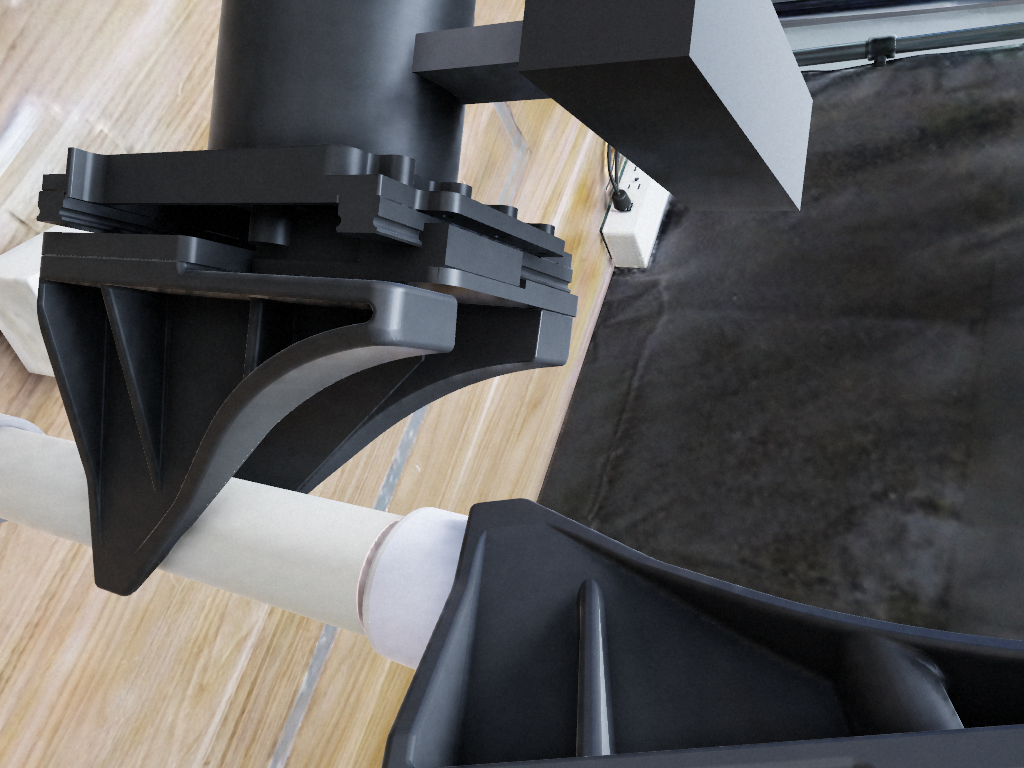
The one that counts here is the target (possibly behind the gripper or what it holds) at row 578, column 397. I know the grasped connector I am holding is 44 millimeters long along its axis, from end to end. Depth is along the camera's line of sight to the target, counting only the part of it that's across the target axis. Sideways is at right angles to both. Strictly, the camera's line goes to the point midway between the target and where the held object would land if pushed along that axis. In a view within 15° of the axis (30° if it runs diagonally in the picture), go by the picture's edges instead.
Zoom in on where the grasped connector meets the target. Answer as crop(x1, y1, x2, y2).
crop(280, 460, 520, 700)
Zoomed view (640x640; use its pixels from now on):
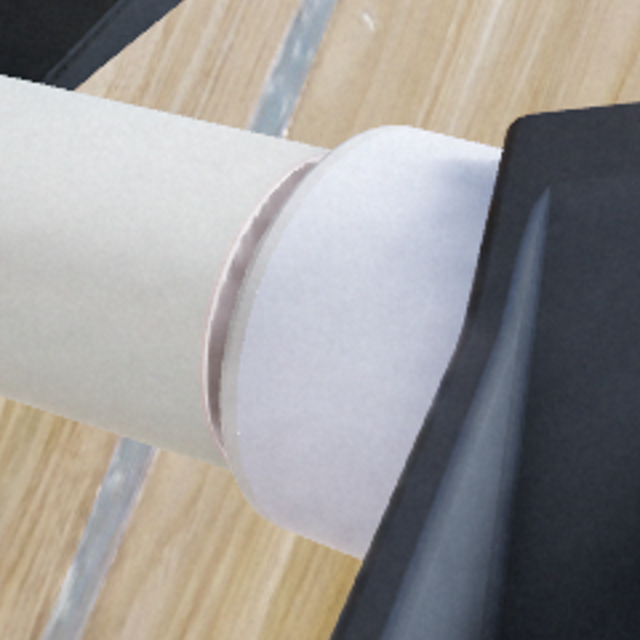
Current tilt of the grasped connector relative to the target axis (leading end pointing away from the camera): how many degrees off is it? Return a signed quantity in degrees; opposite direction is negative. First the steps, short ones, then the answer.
Leading end at [351, 323]
10 mm back along its center line: [449, 354]
If it were straight, that would be at [452, 351]
The difference has a component of 1.5 px towards the camera
At about 6.17 px/mm, that's 1.5 / 6.17 = 0.2 mm
Its back end leans asin(0.2 / 10) = 1° that way, so its leading end points away from the camera
Final answer: 1
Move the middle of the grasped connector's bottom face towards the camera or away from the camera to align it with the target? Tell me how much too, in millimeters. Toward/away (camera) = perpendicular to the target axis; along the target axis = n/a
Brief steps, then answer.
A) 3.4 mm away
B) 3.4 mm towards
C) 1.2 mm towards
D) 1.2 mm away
Leading end at [351, 323], target at [313, 315]
Gap along the axis ≈ 1.6 mm
Pushed straight on, it lands at [335, 319]
Its miss has a component of 22.4 px away from the camera
Scale that way ≈ 6.65 px/mm
Offset = 22.4 / 6.65 = 3.4 mm
Final answer: B
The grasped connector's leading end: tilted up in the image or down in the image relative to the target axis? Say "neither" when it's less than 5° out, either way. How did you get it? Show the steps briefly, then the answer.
Leading end at [351, 323]
10 mm back along its center line: [449, 354]
If it were straight, that would be at [452, 351]
The difference has a component of 3.8 px down in the image
At about 12.84 px/mm, that's 3.8 / 12.84 = 0.3 mm
Its back end leans asin(0.3 / 10) = 2° that way, so its leading end points up in the image
Final answer: neither
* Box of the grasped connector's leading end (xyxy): [214, 123, 467, 528]
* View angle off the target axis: 56°
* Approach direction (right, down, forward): [-0.87, -0.11, 0.47]
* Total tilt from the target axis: 2°
